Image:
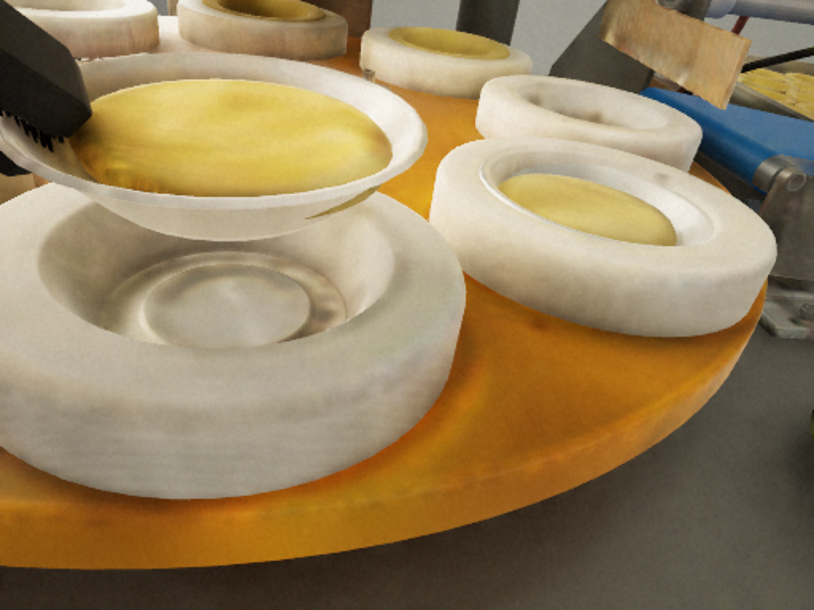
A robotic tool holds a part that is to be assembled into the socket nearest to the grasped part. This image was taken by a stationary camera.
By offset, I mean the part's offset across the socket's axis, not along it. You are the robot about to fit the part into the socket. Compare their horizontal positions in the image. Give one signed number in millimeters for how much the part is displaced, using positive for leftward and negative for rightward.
-1 mm
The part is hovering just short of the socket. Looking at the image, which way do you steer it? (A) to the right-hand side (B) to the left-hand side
B
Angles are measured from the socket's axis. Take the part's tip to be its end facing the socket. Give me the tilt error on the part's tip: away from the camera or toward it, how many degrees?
Away from the camera, 2°
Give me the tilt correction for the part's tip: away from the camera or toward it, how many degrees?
Toward the camera, 2°
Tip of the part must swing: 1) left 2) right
1
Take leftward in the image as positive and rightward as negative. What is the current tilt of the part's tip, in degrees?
-3°
